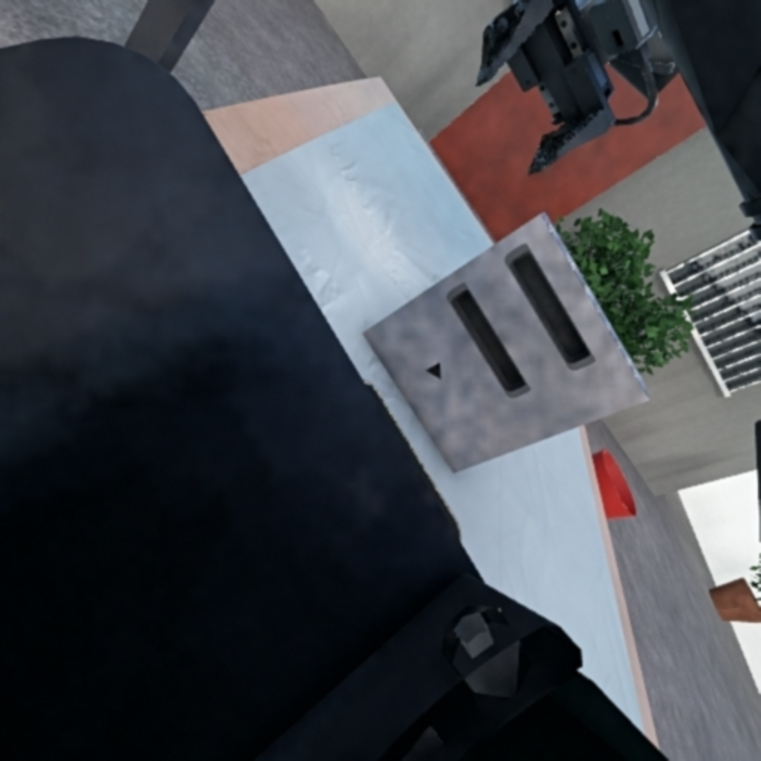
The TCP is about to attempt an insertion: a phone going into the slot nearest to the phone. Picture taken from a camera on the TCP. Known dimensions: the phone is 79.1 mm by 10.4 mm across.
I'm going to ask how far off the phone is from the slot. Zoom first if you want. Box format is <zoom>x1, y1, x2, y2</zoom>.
<zoom>250, 180, 610, 540</zoom>
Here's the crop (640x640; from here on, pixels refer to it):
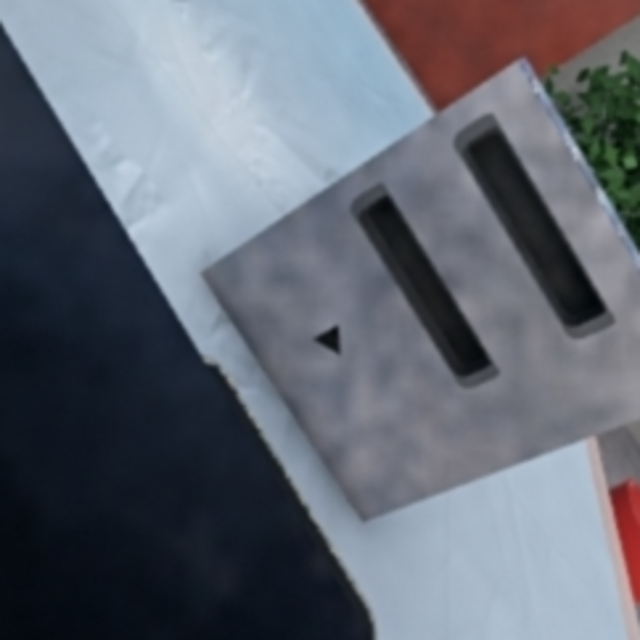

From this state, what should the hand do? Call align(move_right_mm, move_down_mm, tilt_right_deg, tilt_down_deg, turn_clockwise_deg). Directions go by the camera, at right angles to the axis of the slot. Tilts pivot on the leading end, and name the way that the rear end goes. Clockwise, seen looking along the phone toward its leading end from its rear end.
align(1.6, 0.3, 0, 4, 0)
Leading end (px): [284, 495]
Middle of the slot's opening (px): [423, 289]
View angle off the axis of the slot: 19 deg
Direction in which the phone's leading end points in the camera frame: [0.40, -0.30, 0.87]
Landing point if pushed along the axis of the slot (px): [419, 288]
